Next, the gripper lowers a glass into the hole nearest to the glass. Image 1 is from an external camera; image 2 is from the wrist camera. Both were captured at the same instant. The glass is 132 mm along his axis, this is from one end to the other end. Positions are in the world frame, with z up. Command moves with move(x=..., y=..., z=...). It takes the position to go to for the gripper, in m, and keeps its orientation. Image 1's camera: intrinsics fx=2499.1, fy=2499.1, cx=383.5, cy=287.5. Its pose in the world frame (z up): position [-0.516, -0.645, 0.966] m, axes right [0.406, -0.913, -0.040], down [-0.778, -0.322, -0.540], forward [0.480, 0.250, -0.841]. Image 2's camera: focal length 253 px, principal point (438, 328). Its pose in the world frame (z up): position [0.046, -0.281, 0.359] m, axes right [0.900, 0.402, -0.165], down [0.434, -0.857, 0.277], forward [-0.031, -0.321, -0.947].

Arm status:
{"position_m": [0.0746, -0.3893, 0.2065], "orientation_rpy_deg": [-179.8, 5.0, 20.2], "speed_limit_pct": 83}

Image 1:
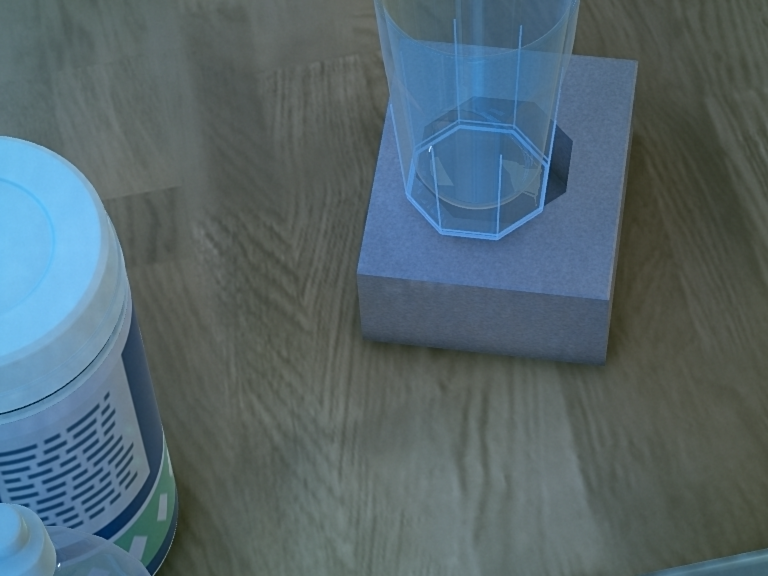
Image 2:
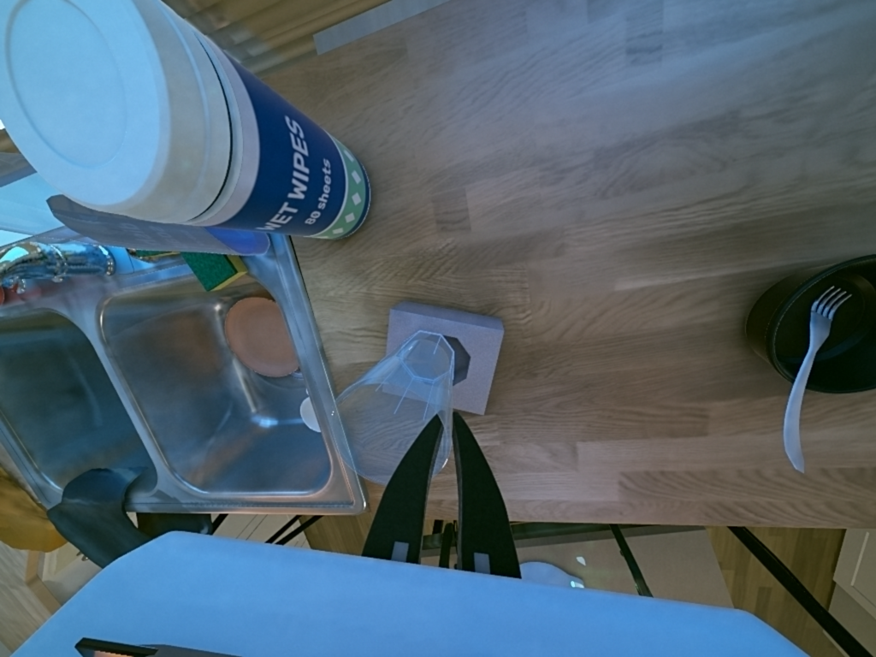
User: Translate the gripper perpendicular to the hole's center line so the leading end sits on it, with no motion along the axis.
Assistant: move(x=0.0908, y=-0.3902, z=0.2065)

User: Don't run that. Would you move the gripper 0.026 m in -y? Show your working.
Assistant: Now at [0.0746, -0.3893, 0.2065]
Move by [0.0000, -0.0260, 0.0000]
x: 0.0746 + 0.0000 = 0.0746
y: -0.3893 - 0.0260 = -0.4153
z: 0.2065 + 0.0000 = 0.2065
Answer: move(x=0.0746, y=-0.4153, z=0.2065)
